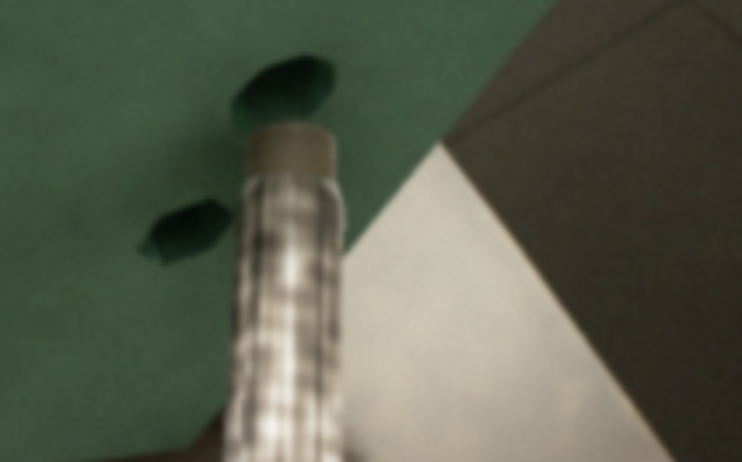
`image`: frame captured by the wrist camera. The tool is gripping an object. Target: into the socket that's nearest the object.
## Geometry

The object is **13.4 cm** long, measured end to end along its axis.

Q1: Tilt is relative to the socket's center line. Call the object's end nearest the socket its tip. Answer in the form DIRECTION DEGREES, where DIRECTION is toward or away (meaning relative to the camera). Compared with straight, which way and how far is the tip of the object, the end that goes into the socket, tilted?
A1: toward 6.9
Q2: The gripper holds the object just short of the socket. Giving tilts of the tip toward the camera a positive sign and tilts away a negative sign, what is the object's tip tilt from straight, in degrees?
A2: +6.9°
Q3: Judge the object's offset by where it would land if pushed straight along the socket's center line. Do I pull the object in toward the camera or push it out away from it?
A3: Pull it in toward the camera, 1.5 mm.
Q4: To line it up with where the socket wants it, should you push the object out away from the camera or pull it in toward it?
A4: Pull in
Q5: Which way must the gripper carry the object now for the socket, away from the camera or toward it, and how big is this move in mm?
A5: Toward the camera, 1.5 mm.
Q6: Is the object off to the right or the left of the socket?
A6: It's off to the left.
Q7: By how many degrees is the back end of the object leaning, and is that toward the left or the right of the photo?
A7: 28.4°, toward the left.
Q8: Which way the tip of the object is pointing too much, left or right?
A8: It points too much to the right.
